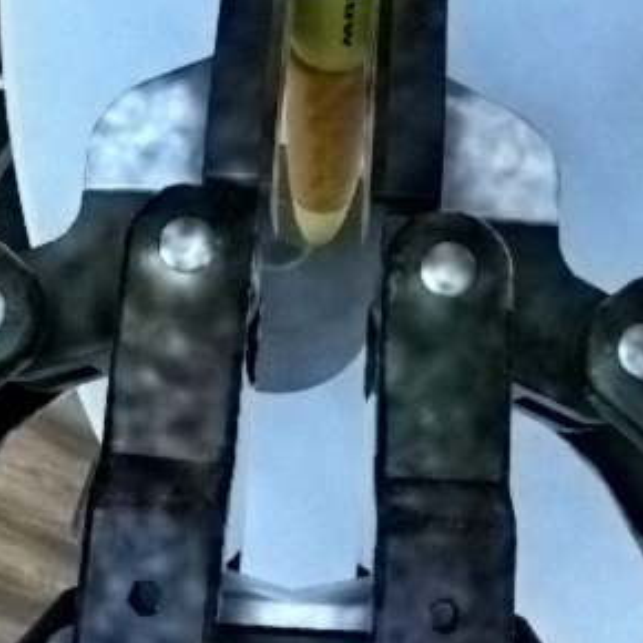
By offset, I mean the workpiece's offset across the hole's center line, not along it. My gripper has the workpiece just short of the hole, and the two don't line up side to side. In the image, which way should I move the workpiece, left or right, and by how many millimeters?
Left, 7.2 mm

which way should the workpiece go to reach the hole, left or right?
left
